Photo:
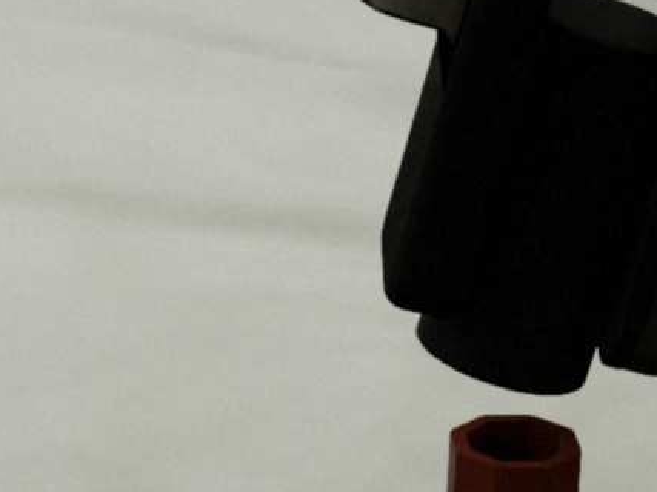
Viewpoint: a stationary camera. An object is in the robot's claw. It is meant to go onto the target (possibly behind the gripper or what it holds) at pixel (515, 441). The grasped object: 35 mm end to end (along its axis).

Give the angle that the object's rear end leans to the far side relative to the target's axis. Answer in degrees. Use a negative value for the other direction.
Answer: 3.7
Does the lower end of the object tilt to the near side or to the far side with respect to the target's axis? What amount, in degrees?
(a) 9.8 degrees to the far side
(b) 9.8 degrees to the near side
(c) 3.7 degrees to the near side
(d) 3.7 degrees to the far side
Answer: c
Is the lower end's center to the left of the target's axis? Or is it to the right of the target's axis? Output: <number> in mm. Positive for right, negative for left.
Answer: -1.9
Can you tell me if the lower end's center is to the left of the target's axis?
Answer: yes
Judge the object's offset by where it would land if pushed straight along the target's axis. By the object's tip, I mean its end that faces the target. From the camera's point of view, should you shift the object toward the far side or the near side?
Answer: The near side
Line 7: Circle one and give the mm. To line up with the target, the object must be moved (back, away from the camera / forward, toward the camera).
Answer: Forward, toward the camera, 4.4 mm
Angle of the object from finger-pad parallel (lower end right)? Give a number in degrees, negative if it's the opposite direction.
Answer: -1.5
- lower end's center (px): (499, 357)
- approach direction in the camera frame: [-0.02, 0.91, 0.42]
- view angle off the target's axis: 65.5 degrees
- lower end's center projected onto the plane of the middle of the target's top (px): (495, 420)
